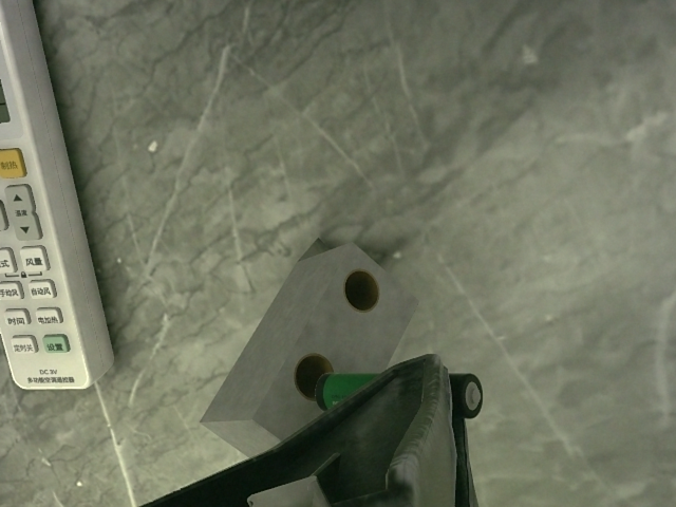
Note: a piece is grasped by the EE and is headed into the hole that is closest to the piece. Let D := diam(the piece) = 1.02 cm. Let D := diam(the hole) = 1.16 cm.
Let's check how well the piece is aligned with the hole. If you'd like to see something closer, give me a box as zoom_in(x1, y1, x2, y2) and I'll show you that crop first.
zoom_in(210, 320, 370, 480)
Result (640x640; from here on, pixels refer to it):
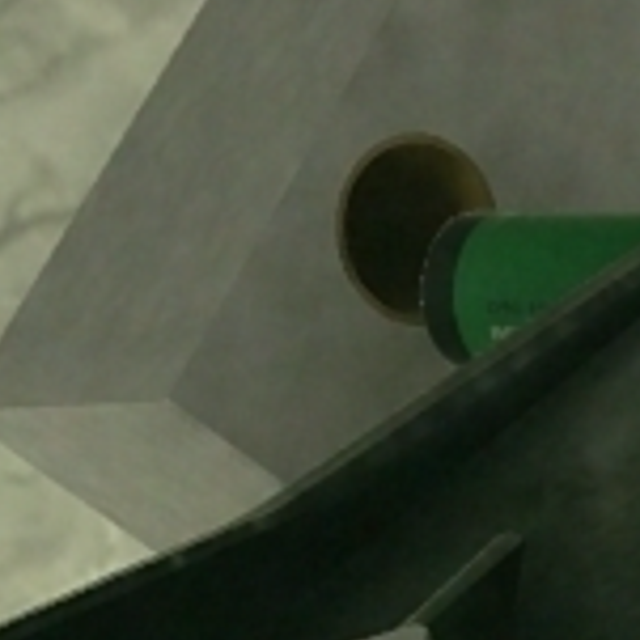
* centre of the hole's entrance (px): [418, 228]
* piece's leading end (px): [464, 291]
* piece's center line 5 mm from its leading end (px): [524, 292]
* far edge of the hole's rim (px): [491, 221]
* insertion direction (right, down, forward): [-0.54, 0.19, 0.82]
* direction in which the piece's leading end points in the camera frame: [-0.77, 0.09, 0.63]
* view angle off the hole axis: 31 deg
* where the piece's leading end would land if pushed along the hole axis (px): [393, 297]
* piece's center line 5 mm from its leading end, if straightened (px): [506, 287]
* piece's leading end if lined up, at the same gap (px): [490, 219]
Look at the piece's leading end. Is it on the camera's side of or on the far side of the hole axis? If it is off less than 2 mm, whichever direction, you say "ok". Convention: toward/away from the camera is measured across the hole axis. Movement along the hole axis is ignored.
camera's side
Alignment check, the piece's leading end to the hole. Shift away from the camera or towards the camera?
away
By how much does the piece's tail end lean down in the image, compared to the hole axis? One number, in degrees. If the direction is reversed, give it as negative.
+5
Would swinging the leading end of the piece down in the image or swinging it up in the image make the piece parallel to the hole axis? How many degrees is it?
down, 5 deg
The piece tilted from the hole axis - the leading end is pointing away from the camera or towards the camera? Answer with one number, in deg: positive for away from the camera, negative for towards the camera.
-17
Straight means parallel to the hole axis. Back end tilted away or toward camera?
away
